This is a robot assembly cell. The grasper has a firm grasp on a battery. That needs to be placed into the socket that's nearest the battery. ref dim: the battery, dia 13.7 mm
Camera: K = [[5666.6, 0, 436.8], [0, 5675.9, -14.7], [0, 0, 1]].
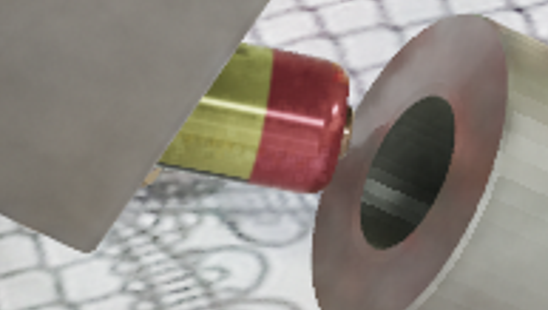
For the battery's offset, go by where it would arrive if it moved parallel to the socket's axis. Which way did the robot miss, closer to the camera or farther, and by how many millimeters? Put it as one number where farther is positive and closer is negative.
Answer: +1.9 mm
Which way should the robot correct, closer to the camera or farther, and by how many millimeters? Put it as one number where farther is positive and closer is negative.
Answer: -1.9 mm
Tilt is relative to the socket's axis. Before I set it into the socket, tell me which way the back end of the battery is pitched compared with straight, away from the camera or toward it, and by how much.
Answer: Away from the camera by 19°
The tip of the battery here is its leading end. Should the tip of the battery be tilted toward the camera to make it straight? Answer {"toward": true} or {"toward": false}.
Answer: {"toward": false}
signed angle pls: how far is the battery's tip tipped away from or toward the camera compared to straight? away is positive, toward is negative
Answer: -19°
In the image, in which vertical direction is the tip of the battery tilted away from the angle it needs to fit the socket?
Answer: Up
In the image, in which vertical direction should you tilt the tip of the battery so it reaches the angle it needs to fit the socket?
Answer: Down
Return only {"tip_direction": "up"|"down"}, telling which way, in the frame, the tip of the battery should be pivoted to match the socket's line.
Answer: {"tip_direction": "down"}
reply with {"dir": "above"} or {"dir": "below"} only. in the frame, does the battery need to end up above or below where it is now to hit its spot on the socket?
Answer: {"dir": "below"}
